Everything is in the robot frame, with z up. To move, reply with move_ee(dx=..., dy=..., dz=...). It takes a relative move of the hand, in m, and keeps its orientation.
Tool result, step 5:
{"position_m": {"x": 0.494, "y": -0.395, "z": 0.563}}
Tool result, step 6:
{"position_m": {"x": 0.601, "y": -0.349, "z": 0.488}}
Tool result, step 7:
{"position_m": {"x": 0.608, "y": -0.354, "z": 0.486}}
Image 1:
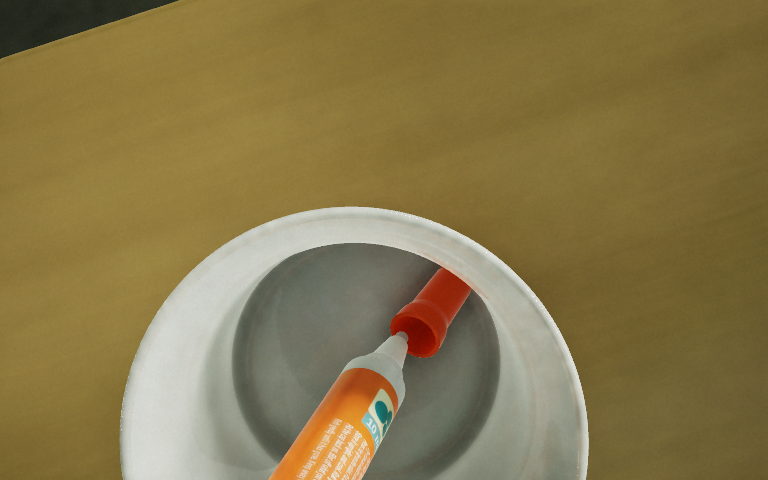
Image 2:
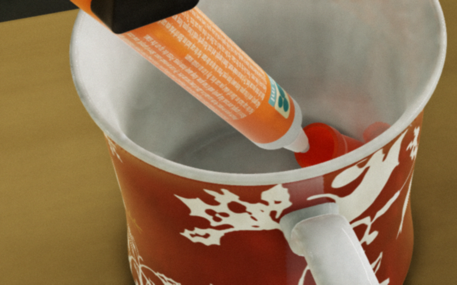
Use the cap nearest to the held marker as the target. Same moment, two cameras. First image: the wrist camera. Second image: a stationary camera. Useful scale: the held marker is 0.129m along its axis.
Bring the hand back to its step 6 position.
move_ee(dx=-0.007, dy=0.005, dz=0.002)
